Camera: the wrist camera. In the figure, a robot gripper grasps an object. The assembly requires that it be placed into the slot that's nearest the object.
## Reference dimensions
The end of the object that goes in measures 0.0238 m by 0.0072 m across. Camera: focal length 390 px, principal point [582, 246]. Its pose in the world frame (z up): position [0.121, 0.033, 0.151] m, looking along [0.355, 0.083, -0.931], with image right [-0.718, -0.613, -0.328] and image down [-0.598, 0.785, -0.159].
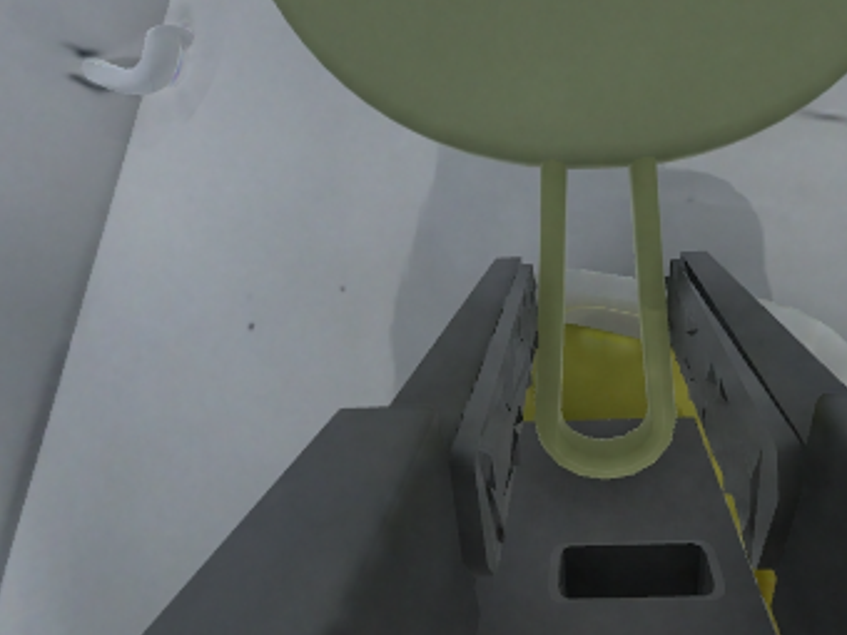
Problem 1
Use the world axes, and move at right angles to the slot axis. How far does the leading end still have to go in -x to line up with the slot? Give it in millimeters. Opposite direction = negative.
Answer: 7.0

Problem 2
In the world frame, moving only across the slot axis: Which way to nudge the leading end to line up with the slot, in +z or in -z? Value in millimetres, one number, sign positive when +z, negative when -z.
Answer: 5.9

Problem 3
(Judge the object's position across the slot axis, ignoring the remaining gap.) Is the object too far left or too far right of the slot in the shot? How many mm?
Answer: Left, 4.4 mm

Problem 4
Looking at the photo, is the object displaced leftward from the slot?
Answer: Yes

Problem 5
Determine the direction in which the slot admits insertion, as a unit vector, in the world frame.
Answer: [-0.49, 0.75, -0.44]

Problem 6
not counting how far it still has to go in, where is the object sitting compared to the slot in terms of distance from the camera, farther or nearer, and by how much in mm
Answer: farther, 8.1 mm

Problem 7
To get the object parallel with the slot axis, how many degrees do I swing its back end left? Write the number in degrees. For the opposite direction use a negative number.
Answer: -0.8

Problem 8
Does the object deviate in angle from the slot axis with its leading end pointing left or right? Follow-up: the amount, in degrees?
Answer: right, 0.8 degrees

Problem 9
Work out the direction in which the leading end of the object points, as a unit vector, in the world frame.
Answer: [-0.60, 0.77, -0.23]

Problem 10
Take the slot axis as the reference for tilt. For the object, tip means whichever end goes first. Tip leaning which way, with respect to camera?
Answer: Toward the camera.

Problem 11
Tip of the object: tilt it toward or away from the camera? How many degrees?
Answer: Away, 13.7°

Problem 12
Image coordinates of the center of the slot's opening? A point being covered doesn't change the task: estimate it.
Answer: [634, 569]

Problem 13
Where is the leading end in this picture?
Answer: [606, 470]

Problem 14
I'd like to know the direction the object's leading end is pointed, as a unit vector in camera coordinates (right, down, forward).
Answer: [0.03, 1.00, 0.06]

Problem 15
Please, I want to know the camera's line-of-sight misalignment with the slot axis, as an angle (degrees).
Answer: 33.1 degrees

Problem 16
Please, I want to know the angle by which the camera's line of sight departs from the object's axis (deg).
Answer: 56.5 degrees

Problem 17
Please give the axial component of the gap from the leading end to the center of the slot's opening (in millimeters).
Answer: 11.6 mm

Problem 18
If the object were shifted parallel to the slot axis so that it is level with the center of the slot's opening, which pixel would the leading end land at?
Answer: [607, 519]
